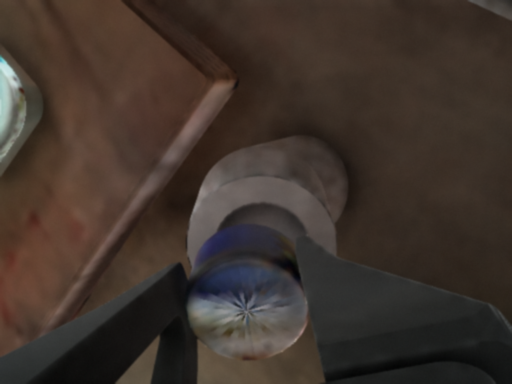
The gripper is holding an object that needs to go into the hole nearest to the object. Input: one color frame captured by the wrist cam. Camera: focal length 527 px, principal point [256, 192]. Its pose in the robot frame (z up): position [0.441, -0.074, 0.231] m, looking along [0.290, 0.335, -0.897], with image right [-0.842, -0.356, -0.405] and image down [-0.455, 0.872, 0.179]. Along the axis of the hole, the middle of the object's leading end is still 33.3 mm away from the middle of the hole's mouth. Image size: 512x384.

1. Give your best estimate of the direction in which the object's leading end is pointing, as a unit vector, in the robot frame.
[0.41, 0.00, -0.91]
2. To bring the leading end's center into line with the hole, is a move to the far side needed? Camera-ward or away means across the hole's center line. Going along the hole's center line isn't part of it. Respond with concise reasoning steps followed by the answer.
Leading end at [249, 276], hole at [261, 246]
Gap along the axis ≈ 33.3 mm
Pushed straight in, it lands at [252, 224]
Its miss has a component of 22.2 px to the near side
Scale that way ≈ 2.8 px/mm
Offset = 22.2 / 2.8 = 7.9 mm
=> Yes
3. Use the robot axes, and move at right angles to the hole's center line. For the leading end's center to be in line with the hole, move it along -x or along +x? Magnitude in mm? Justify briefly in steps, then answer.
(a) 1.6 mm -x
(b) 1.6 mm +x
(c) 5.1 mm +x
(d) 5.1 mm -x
Move right ≈ 3.2 mm, along [-0.86, -0.33, -0.39]
Move to the far side ≈ 7.9 mm, along [-0.30, 0.95, -0.14]
x: 3.2 × -0.86 + 7.9 × -0.3 = -5.1 mm
=> d
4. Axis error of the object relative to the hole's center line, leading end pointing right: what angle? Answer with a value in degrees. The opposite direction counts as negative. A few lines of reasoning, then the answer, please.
Leading end at [249, 276]
10 mm back along its center line: [247, 296]
If it were straight, that would be at [248, 296]
The difference has a component of 0.2 px left
At about 4.1 px/mm, that's 0.2 / 4.1 = 0.0 mm
Its tail end leans asin(0.0 / 10) = 0° that way
=> 0
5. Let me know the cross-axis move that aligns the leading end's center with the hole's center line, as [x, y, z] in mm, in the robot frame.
[-5.1, 6.4, -2.4]
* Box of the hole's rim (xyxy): [213, 202, 309, 288]
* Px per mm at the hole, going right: 3.1
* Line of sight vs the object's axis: 30°
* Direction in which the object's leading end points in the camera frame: [0.02, -0.35, 0.94]
